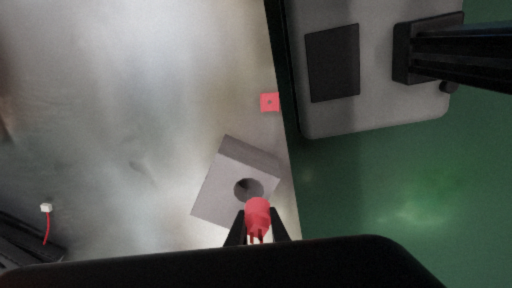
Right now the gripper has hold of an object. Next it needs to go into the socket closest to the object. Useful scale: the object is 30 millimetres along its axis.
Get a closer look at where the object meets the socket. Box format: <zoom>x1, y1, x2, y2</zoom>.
<zoom>210, 160, 320, 270</zoom>
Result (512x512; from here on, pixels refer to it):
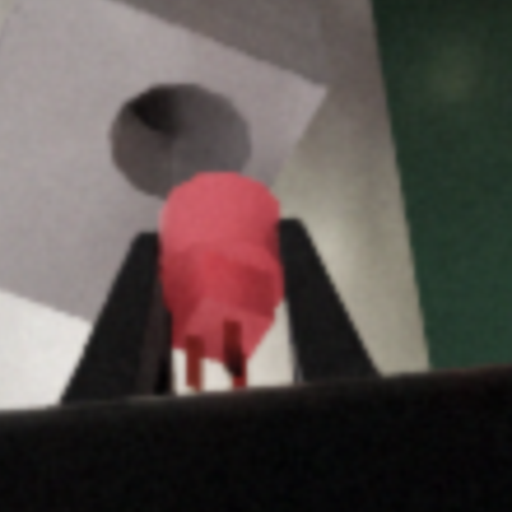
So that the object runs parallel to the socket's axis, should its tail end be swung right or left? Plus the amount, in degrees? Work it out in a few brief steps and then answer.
Leading end at (221, 215)
20 mm back along its center line: (223, 325)
If it were straight, that would be at (218, 317)
The difference has a component of 5.3 px right
At about 7.9 px/mm, that's 5.3 / 7.9 = 0.7 mm
Its tail end leans asin(0.7 / 20) = 2° that way, so its leading end points left
Answer: Left, 2°
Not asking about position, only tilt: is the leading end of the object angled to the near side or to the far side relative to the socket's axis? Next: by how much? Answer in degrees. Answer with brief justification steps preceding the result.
Leading end at (221, 215)
20 mm back along its center line: (223, 325)
If it were straight, that would be at (218, 317)
The difference has a component of 8.1 px to the far side
At about 6.09 px/mm, that's 8.1 / 6.09 = 1.3 mm
Its tail end leans asin(1.3 / 20) = 4° that way, so its leading end points to the near side
Answer: Near side, 4°
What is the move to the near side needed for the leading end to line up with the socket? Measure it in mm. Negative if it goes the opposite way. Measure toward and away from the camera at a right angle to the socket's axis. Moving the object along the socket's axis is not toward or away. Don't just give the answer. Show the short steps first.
Leading end at (221, 215), socket at (180, 144)
Gap along the axis ≈ 12.4 mm
Pushed straight in, it lands at (222, 163)
Its miss has a component of 16.1 px to the far side
Scale that way ≈ 5.43 px/mm
Offset = 16.1 / 5.43 = 3.0 mm
Answer: +3.0
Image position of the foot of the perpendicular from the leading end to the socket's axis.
(175, 195)
